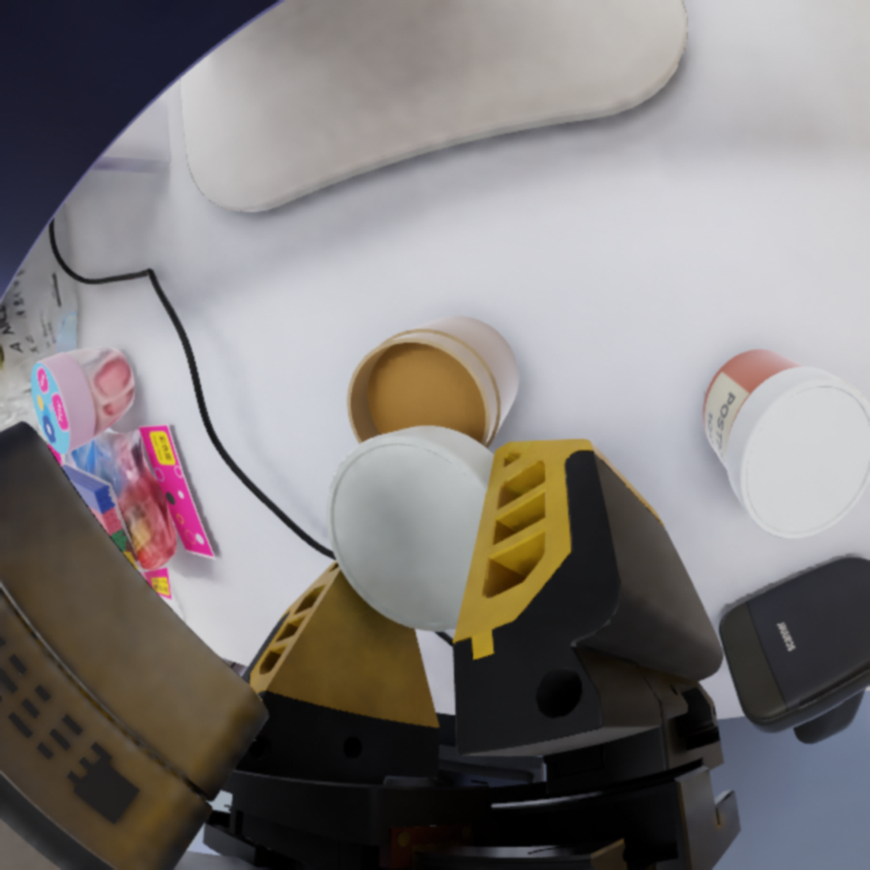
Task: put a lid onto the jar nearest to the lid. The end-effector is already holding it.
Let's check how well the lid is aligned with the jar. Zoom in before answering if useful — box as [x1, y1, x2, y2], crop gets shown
[260, 260, 700, 700]
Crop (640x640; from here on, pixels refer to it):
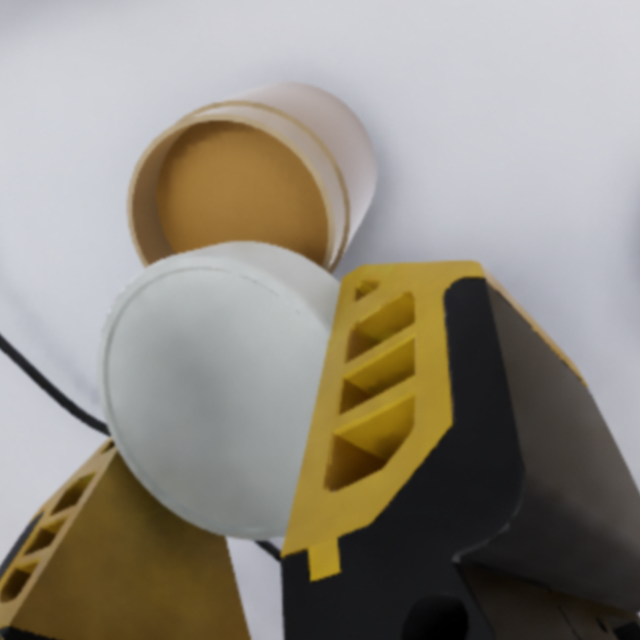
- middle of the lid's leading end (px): (253, 381)
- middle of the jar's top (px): (224, 224)
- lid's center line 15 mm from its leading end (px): (212, 408)
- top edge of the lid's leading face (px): (266, 242)
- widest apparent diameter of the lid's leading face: 279 px
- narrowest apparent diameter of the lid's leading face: 233 px
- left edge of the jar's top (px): (125, 214)
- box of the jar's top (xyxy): [126, 112, 335, 325]
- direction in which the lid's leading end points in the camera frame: [0.46, -0.15, 0.88]
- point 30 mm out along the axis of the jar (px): (164, 277)
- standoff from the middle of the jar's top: 23.5 mm
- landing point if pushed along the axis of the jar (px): (286, 326)
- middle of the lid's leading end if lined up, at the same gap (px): (179, 264)
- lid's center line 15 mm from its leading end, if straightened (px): (225, 425)
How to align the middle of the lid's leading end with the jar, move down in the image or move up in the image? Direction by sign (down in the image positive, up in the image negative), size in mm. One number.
-22.5
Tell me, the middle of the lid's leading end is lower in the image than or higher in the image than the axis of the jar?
lower
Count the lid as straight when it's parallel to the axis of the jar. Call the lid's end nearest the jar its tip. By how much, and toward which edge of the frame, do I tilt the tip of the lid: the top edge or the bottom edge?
11° toward the top edge
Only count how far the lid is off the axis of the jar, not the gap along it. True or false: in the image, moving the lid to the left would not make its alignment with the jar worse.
True
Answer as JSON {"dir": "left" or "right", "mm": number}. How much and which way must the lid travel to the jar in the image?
{"dir": "left", "mm": 14.3}
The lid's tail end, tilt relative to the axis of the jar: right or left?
left
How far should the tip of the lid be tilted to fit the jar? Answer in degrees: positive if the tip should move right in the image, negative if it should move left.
-10°
